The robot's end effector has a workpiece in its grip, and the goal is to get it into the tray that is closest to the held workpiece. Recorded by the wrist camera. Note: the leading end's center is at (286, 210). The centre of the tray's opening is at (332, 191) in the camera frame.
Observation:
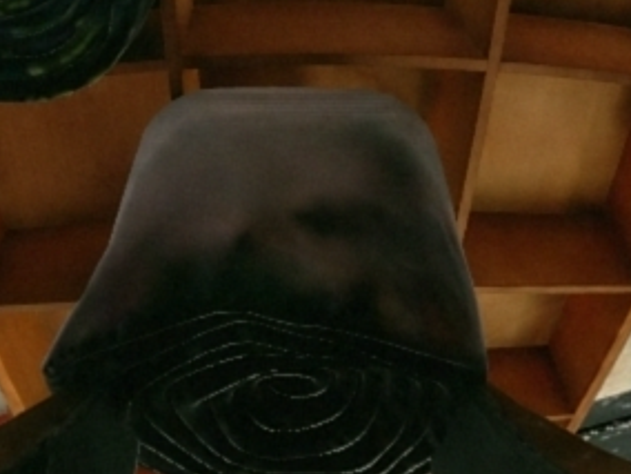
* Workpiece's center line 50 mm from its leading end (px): (282, 358)
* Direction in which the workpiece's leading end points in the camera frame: [0.01, -0.80, 0.59]
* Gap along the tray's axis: 10 mm
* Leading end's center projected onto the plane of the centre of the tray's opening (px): (284, 190)
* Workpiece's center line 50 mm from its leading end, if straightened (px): (297, 343)

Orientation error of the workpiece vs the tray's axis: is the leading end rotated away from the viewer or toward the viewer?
Toward

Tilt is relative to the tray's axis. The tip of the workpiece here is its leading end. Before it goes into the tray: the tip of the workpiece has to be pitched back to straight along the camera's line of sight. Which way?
Away from the lens

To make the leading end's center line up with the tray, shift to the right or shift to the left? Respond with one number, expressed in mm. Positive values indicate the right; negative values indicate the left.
14

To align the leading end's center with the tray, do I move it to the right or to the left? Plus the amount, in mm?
Right, 14 mm

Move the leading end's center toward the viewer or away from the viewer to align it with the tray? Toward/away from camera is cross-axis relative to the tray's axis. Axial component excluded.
Away

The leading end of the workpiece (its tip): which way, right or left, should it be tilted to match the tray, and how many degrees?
Left, 5°

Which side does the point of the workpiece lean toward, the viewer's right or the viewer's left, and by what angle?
The viewer's right, 5°
